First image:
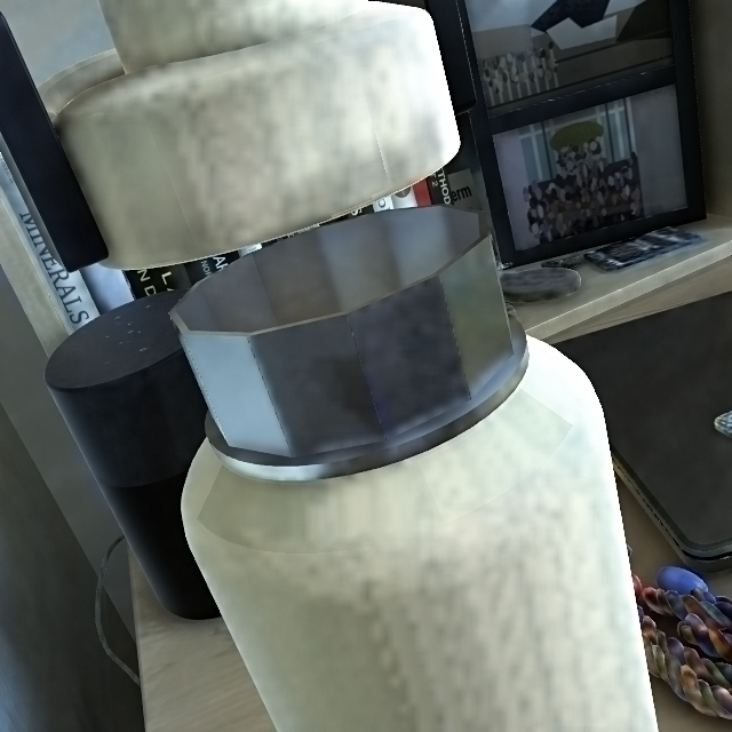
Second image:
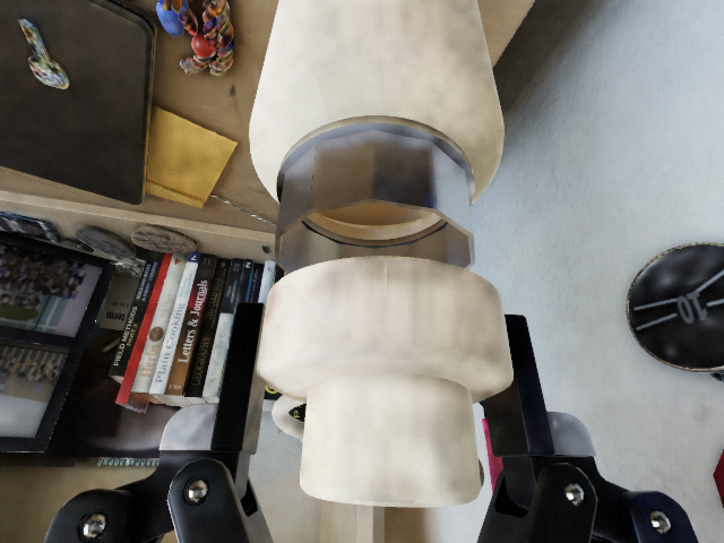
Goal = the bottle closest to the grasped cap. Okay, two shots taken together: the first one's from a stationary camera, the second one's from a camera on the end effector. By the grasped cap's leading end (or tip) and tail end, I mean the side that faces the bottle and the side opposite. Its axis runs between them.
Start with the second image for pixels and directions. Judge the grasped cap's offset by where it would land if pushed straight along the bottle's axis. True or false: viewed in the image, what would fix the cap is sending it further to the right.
False
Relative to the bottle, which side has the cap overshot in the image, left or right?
Right
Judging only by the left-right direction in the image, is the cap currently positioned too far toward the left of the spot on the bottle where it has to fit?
No
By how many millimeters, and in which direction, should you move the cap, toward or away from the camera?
5.3 mm toward the camera
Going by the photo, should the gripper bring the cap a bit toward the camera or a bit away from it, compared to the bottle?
A bit toward the camera, 5.3 mm.
